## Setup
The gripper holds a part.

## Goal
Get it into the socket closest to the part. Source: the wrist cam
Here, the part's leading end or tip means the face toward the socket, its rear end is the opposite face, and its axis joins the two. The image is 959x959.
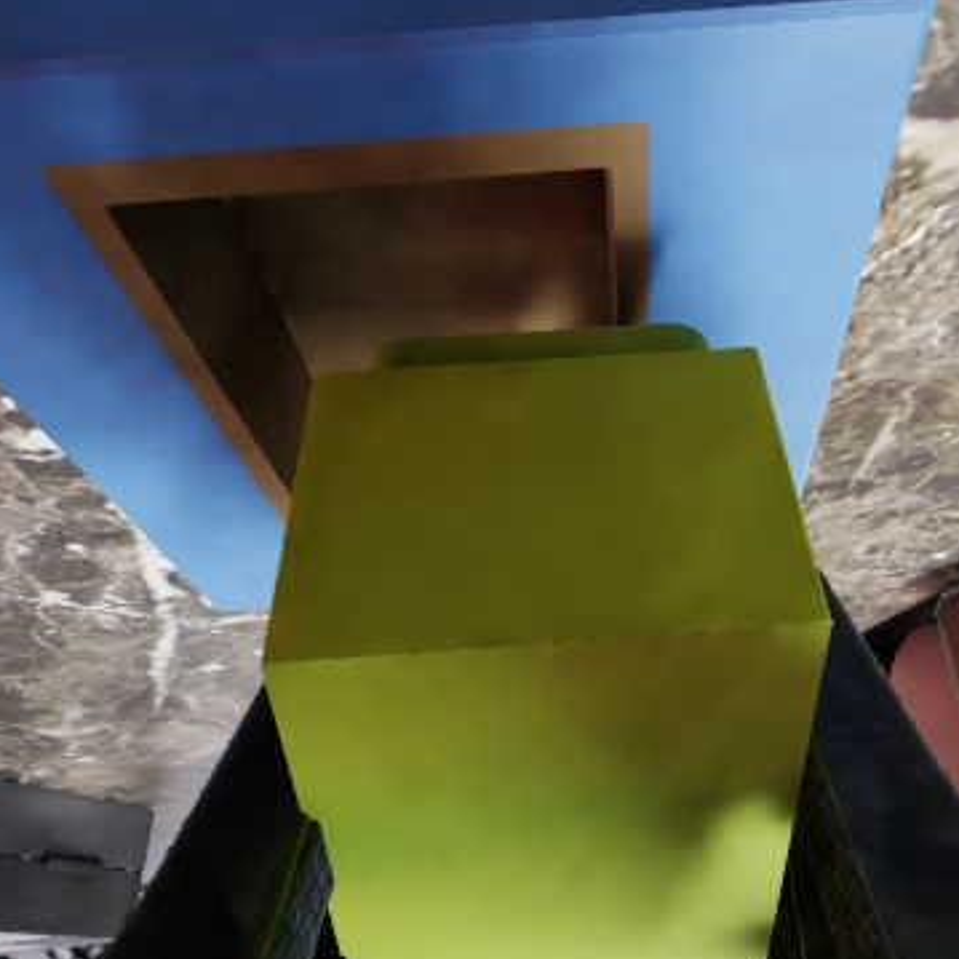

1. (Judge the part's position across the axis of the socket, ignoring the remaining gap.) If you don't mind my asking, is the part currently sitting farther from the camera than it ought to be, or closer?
farther
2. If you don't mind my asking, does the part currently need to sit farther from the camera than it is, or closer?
closer
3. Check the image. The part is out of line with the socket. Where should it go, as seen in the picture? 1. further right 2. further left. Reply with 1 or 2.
2
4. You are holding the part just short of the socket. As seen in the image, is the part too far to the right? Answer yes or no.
Yes
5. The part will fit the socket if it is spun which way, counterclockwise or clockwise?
counterclockwise
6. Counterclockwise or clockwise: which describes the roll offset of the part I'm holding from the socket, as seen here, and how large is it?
Clockwise, 3.2°.
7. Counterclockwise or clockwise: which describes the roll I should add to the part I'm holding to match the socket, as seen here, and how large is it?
Counterclockwise, 3.2°.
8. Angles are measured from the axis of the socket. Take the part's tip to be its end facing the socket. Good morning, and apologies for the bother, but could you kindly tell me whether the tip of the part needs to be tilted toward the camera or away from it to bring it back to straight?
Toward
